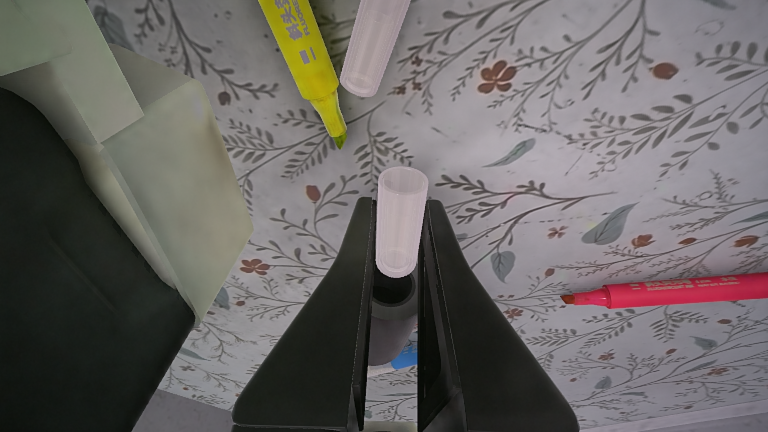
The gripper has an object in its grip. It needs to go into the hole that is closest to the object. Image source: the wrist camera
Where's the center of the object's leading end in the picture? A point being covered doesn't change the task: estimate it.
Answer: (395, 262)
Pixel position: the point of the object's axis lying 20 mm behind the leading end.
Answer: (399, 221)
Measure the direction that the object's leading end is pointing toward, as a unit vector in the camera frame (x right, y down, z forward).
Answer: [-0.04, 0.76, 0.65]
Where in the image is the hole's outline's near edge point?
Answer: (381, 302)
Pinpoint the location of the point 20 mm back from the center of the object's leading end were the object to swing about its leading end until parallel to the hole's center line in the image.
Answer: (408, 226)
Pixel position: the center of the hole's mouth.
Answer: (388, 282)
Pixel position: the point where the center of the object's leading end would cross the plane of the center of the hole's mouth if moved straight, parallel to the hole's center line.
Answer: (388, 281)
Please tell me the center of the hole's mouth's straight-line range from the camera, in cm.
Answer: 15.1 cm
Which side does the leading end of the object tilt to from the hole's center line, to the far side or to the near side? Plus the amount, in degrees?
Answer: 3° to the near side
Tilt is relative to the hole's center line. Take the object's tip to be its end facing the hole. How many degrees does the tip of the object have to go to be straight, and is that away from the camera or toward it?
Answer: 3°, away from the camera
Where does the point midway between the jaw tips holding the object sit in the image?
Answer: (398, 214)
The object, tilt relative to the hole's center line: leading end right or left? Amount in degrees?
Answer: 10° right
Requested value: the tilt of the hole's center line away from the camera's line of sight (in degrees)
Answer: 36
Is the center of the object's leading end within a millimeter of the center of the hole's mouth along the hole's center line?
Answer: no
